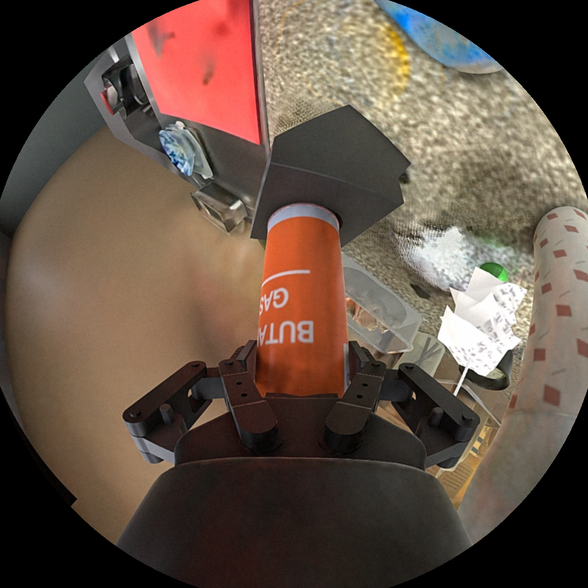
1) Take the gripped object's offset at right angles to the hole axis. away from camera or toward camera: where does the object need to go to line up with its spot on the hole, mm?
away from camera, 5.0 mm

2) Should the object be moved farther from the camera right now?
Yes

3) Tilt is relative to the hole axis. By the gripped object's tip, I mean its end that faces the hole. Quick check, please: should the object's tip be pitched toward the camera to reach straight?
Yes

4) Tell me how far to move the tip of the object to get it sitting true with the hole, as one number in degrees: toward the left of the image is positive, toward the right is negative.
-2°

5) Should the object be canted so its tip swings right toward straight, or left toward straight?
Right

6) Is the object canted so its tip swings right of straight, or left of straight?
Left

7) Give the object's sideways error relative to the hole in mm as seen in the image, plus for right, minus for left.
-4.0 mm

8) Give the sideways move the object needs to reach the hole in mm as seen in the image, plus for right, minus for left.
+4.0 mm
